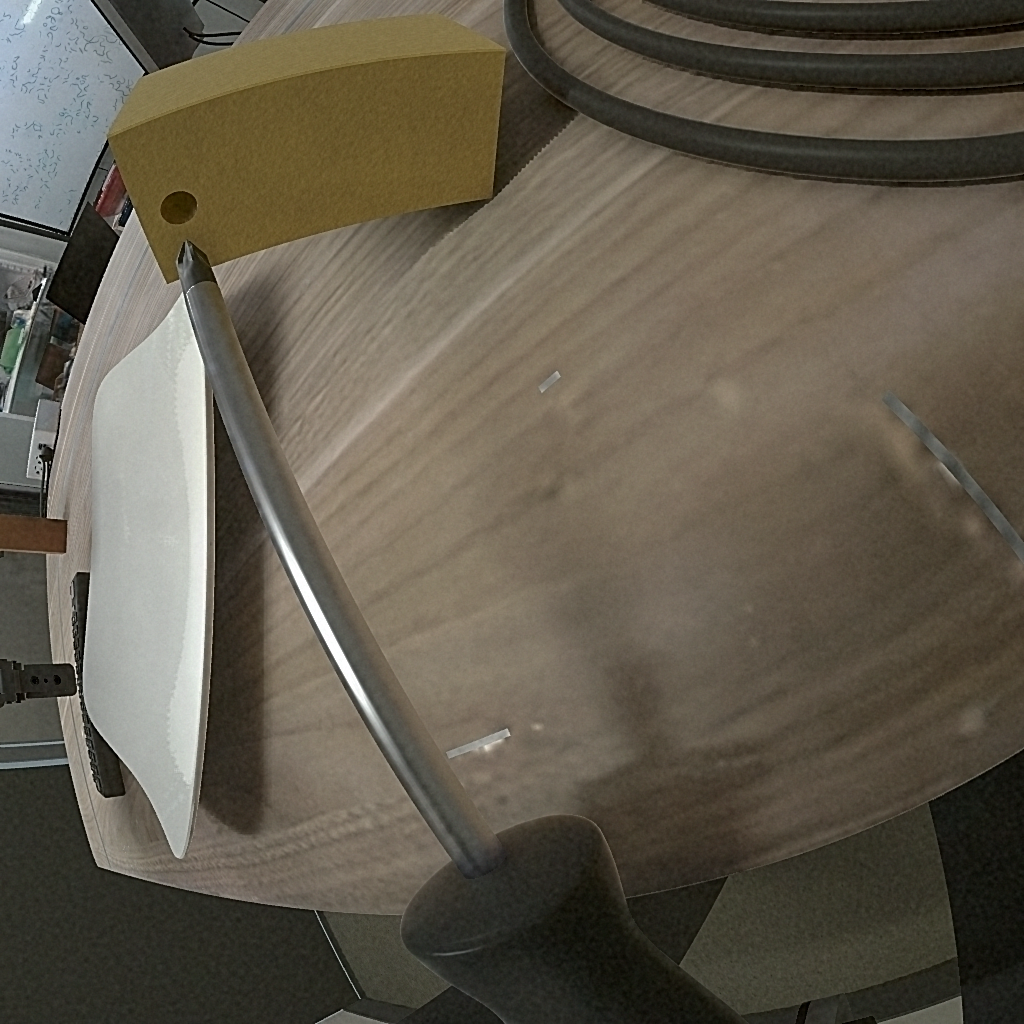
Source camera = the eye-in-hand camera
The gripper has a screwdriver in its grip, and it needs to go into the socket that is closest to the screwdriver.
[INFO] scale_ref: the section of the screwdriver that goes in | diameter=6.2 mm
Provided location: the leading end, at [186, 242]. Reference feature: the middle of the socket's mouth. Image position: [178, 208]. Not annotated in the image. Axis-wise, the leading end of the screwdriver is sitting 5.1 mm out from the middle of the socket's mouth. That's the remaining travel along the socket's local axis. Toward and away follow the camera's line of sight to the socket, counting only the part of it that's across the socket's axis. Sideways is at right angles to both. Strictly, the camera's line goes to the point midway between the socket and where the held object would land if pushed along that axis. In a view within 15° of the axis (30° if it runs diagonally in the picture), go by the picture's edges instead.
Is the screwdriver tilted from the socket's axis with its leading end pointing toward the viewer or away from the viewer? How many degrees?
toward, 6°
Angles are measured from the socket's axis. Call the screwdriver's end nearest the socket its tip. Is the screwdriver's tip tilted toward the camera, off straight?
Yes.
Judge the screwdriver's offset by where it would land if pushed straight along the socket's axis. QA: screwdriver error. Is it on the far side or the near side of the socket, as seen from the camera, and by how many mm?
Far side, 4.5 mm
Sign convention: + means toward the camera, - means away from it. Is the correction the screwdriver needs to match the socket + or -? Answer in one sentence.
The correction is +.
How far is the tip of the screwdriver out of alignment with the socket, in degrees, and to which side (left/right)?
12 degrees, left
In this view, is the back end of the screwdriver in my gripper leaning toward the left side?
No
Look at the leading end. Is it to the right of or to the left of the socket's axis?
right
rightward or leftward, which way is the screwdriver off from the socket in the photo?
rightward
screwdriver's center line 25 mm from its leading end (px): [216, 336]
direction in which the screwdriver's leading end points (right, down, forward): [-0.51, -0.84, 0.17]
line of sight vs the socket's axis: 27°
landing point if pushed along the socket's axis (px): [187, 228]
